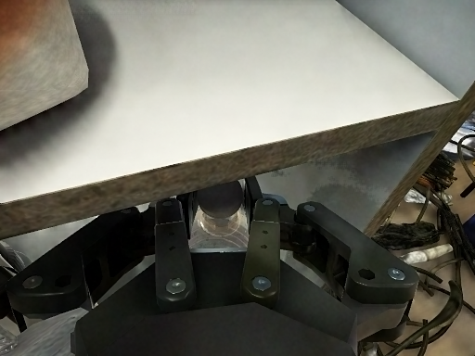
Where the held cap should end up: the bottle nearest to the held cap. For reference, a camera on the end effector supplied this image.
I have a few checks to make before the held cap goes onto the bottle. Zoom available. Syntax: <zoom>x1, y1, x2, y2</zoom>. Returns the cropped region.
<zoom>160, 160, 260, 260</zoom>
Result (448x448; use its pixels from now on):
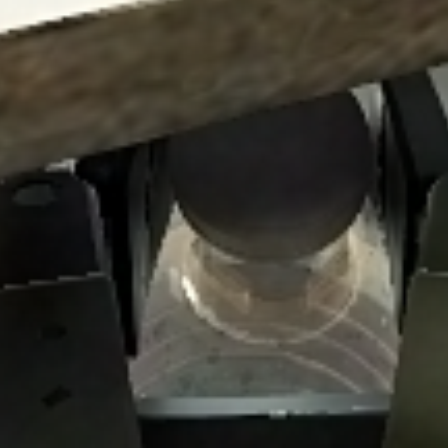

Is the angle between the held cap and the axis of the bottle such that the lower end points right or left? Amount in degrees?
Right, 3°

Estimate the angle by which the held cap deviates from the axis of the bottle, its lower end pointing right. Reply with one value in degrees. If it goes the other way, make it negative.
+3

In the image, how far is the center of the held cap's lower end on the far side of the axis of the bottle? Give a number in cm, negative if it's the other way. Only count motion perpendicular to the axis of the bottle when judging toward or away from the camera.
+0.26

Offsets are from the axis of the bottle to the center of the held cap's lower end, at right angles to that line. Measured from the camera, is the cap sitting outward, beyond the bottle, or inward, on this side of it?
Outward

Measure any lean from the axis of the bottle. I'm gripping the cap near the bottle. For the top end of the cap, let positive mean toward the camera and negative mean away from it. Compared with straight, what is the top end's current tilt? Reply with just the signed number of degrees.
14

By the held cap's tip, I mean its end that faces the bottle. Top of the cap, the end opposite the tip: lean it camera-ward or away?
Away

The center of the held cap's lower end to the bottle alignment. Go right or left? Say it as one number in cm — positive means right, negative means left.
+0.12

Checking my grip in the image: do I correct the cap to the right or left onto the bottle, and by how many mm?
Right, 1.2 mm

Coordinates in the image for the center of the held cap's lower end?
[271, 169]

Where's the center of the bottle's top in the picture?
[275, 228]

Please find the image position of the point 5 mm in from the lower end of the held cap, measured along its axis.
[270, 154]

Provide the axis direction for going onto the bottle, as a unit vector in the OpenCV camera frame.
[-0.09, 0.64, 0.77]

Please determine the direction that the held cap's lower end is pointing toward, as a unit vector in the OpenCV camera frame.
[-0.03, 0.43, 0.90]

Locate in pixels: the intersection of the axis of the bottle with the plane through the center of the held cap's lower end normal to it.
[278, 186]

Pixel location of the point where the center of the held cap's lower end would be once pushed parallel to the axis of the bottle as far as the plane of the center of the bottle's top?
[267, 211]
